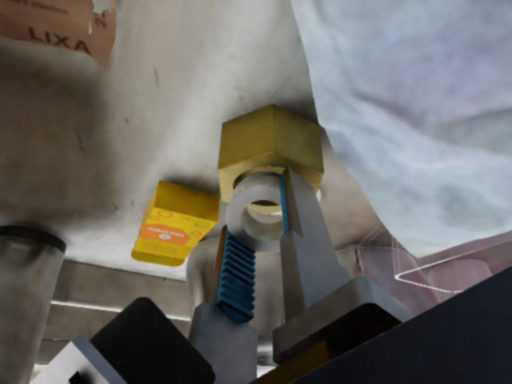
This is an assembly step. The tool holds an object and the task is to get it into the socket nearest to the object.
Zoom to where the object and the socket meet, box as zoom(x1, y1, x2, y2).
zoom(210, 120, 350, 260)
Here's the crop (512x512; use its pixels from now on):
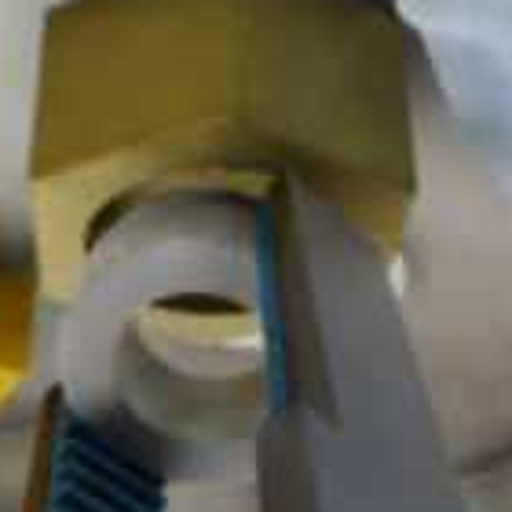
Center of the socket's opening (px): [216, 249]
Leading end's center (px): [211, 309]
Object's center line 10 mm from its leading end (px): [204, 347]
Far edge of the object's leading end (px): [204, 419]
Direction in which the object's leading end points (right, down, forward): [0.13, -0.45, 0.88]
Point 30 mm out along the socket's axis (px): [216, 446]
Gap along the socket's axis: 9.7 mm
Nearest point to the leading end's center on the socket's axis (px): [216, 309]
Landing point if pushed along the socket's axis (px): [211, 250]
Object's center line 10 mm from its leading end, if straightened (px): [211, 375]
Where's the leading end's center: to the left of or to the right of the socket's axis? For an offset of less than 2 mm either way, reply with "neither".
neither
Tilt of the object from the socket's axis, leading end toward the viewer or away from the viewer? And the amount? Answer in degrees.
31° away
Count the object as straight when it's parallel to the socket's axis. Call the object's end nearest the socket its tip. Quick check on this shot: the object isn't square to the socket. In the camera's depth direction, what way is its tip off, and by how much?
Away from the camera, 31°
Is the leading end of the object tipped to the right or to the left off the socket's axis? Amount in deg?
5° right
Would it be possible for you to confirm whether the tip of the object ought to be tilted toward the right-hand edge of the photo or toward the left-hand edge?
It ought to be tilted toward the left-hand edge.
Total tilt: 31°
